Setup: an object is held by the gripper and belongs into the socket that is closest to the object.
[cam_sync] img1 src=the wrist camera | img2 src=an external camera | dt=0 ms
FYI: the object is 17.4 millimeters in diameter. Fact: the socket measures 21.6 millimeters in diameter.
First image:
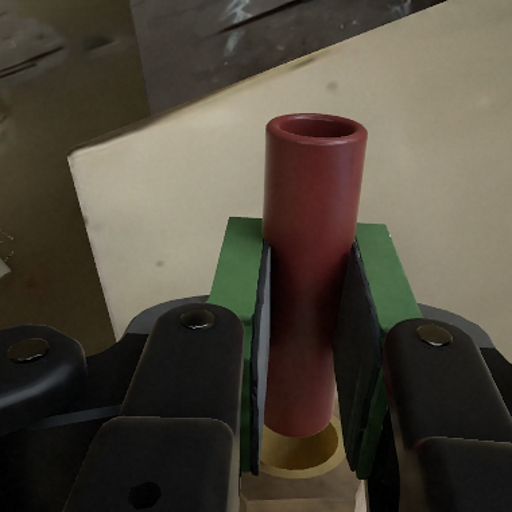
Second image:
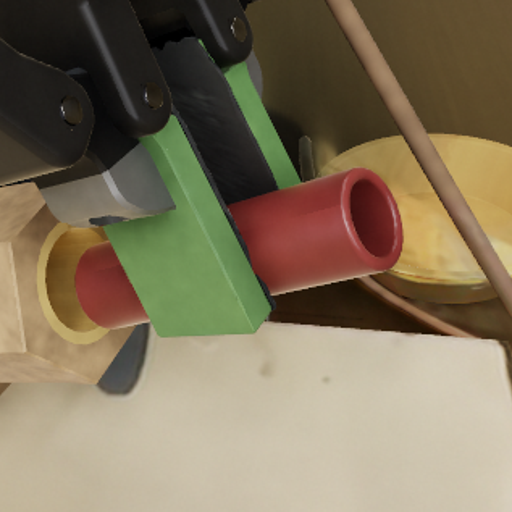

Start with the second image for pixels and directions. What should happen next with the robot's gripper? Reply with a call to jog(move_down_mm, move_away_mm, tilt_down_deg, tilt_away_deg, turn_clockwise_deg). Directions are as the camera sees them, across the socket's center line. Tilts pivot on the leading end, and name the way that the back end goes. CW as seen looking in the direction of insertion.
jog(-1.8, -0.5, 7, 4, 0)
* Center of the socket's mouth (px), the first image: (290, 435)
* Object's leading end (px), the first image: (294, 409)
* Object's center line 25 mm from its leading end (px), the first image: (301, 320)
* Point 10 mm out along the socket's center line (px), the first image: (293, 398)
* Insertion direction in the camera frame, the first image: [-0.06, 0.94, 0.34]
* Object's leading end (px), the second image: (104, 286)
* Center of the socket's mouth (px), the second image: (82, 279)
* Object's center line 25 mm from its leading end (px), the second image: (193, 263)
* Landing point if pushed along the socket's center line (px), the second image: (84, 287)
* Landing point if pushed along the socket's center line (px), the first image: (292, 429)
